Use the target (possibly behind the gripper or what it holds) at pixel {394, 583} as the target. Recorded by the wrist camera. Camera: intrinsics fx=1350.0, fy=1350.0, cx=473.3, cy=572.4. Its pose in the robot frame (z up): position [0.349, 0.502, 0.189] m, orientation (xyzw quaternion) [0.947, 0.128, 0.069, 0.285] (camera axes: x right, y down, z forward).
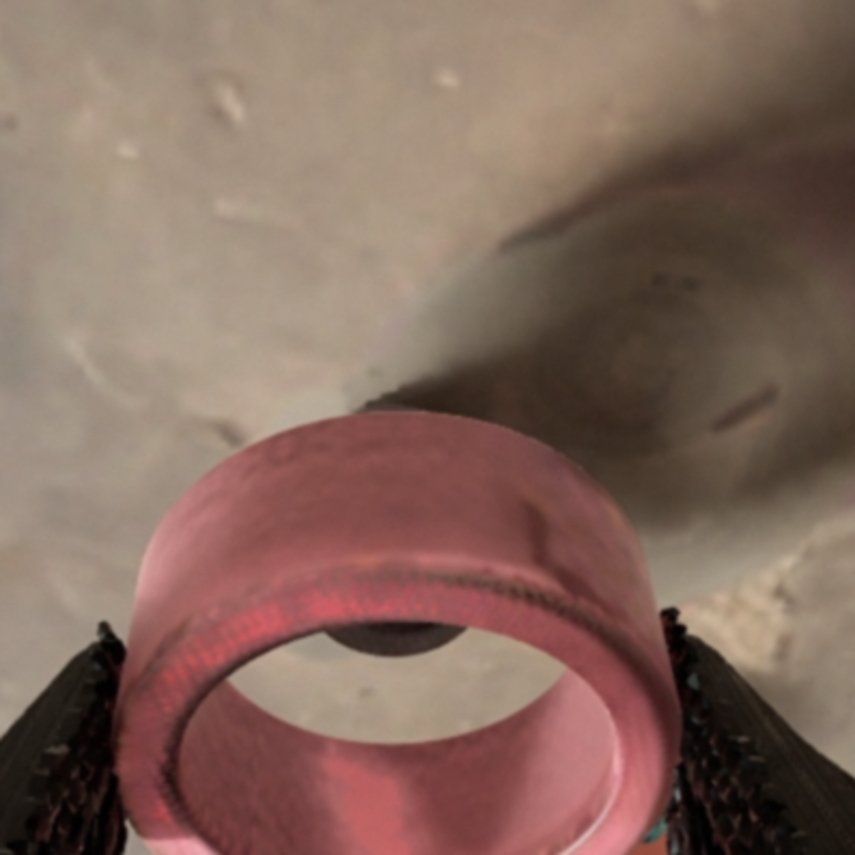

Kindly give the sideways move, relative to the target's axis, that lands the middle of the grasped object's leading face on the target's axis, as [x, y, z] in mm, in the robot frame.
[-0.3, -0.1, 0.0]
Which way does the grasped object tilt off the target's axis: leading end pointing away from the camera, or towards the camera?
towards
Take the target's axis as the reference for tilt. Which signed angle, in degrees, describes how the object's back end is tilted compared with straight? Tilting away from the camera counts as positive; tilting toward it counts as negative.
+9°
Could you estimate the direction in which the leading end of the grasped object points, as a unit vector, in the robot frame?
[-0.05, 0.15, -0.99]
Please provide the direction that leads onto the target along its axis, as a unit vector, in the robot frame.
[0.00, 0.00, -1.00]
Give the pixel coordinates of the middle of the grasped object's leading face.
[397, 614]
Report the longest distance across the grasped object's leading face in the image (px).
510
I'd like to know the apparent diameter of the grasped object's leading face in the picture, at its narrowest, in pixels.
366
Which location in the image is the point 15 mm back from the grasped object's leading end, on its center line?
[399, 695]
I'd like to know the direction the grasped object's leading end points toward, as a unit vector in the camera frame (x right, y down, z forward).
[-0.06, -0.68, 0.73]
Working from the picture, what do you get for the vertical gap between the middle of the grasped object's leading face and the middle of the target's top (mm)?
8
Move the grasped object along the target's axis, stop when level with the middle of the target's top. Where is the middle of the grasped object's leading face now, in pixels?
[396, 582]
